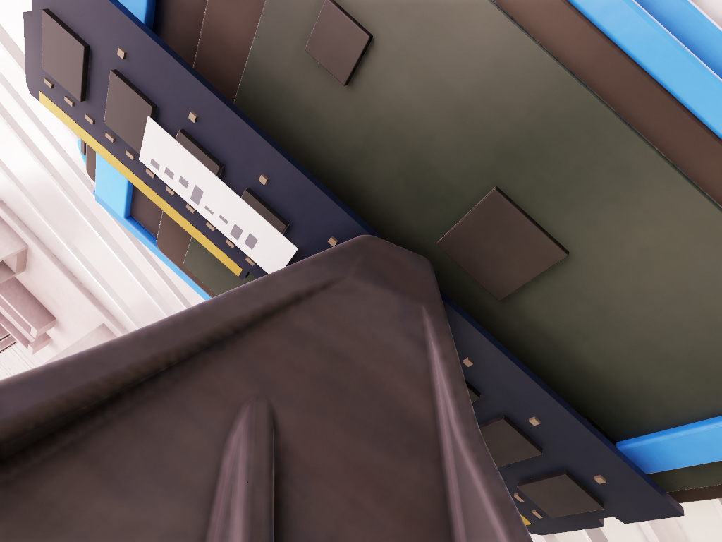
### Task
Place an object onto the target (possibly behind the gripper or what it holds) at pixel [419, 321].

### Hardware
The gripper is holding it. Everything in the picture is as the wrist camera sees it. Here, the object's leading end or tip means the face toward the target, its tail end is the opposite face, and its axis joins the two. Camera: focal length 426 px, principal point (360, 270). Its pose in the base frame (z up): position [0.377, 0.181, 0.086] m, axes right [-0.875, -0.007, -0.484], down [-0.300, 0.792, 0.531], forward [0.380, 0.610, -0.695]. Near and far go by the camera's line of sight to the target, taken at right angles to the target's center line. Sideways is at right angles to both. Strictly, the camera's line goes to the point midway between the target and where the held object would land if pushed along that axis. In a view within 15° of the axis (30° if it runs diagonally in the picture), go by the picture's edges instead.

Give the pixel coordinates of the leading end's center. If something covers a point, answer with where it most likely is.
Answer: (327, 272)

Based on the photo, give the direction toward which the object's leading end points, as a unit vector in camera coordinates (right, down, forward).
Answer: [0.43, -0.53, 0.73]

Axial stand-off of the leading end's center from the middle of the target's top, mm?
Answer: 6.8 mm

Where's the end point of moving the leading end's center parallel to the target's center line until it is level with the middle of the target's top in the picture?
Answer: (346, 253)

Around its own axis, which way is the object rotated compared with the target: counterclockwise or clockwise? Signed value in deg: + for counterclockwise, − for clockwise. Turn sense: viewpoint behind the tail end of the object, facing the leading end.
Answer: -1

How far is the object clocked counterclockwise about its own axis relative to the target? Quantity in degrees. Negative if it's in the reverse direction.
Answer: -1

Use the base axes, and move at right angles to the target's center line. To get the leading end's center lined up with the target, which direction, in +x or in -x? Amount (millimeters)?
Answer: 15.8 mm -x

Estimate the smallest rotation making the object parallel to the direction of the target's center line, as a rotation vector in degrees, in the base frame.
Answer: [-2, 3, 0]

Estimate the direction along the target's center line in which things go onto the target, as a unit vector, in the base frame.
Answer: [0.00, 0.00, -1.00]

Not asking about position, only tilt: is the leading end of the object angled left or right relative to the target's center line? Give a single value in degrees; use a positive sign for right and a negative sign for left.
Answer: -2

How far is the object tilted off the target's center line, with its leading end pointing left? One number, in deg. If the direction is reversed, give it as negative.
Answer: 2

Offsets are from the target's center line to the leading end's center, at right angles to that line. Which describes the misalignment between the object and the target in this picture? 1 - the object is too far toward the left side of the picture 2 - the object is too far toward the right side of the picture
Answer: 1

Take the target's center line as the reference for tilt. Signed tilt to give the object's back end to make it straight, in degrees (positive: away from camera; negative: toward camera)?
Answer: +3°

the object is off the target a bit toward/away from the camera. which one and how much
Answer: toward, 2.1 mm

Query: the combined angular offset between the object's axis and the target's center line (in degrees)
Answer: 3
